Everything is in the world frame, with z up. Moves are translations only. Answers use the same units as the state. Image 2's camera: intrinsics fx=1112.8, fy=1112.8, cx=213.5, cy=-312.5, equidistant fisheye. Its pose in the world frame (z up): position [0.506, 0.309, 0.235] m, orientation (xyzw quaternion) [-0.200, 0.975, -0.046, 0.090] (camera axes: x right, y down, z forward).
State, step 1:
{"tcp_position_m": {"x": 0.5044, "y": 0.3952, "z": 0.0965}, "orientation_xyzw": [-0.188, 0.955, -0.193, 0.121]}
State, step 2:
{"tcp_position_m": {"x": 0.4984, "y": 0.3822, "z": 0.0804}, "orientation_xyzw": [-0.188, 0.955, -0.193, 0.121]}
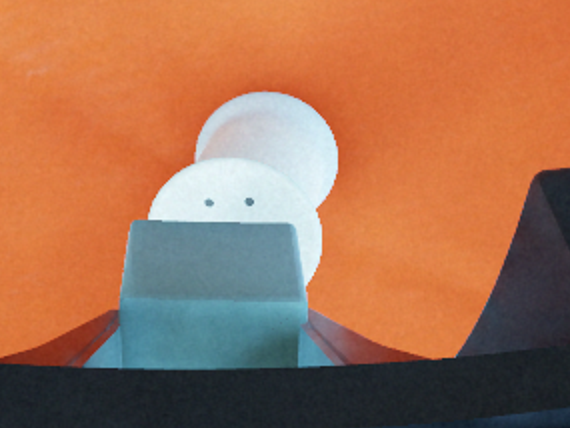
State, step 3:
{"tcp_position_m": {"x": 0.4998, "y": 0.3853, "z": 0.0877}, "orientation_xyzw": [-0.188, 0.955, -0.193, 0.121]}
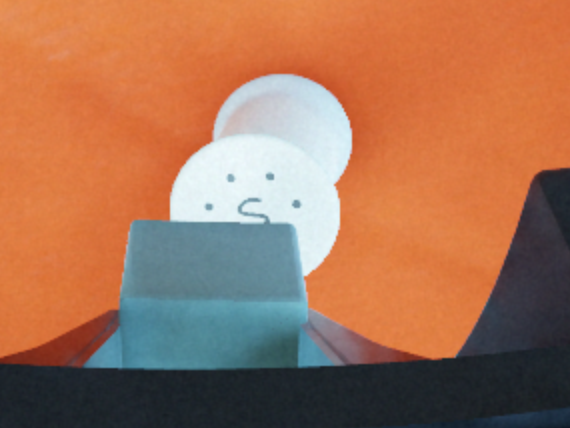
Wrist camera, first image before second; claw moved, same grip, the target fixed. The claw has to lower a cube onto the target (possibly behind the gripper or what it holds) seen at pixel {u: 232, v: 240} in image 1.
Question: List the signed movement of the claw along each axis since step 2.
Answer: {"x": 0.0014, "y": 0.0031, "z": 0.0073}
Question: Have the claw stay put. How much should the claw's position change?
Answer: {"x": 0.0000, "y": 0.0000, "z": 0.0000}
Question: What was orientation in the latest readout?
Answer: [-0.188, 0.955, -0.193, 0.121]
